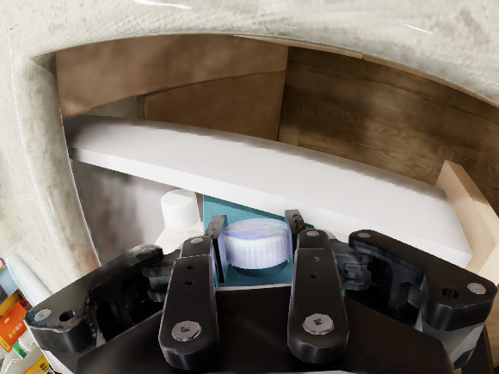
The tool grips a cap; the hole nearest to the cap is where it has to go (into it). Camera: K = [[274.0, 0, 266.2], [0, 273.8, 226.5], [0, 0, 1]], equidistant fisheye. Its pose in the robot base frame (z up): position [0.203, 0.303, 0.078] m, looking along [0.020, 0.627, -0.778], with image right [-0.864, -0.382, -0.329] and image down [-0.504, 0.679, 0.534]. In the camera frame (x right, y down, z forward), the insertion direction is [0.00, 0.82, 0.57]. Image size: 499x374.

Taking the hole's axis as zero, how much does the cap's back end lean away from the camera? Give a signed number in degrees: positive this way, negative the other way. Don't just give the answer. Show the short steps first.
If it were straight, the cap would be seen about 50° from end-on
It's seen about 65° from end-on
Its back end leans 65 - 50 = 15° further from the camera, so its leading end points nearer to the camera
Answer: 15
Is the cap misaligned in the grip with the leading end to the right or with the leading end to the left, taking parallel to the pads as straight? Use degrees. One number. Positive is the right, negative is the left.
0
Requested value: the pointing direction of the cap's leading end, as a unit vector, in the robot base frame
[-0.52, 0.82, 0.23]
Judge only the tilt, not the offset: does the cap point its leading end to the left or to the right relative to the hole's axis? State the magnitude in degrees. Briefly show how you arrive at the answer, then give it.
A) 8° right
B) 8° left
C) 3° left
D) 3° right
Leading end at x=258, y=254
10 mm back along its center line: x=256, y=235
If it were straight, that would be at x=257, y=238
The difference has a component of 1.2 px to the left
At about 2.07 px/mm, that's 1.2 / 2.07 = 0.6 mm
Its back end leans asin(0.6 / 10) = 3° that way, so its leading end points to the right
Answer: D
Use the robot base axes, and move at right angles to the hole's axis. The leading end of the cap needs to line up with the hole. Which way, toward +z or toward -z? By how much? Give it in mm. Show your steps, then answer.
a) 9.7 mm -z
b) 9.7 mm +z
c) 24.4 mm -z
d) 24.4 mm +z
Move to the right ≈ 0.3 mm, along [-0.85, -0.37, -0.36]
Move further from the camera ≈ 10.3 mm, along [0.33, 0.15, -0.93]
z: 0.3 × -0.36 + 10.3 × -0.93 = -9.7 mm
Answer: a
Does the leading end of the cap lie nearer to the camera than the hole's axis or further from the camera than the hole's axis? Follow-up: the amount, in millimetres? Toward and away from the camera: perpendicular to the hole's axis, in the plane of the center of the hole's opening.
nearer, 10.3 mm
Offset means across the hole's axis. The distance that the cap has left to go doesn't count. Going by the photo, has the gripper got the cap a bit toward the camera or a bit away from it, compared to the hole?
A bit toward the camera, 10.3 mm.
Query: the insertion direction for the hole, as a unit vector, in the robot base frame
[-0.40, 0.92, 0.00]
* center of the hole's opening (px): x=258, y=255
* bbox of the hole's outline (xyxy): [227, 236, 289, 277]
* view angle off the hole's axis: 50°
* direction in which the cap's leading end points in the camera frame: [0.06, 0.94, 0.33]
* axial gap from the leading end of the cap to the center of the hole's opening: 9.4 mm
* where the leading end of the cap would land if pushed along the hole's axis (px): x=258, y=267
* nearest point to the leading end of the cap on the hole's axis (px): x=258, y=241
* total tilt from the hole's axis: 16°
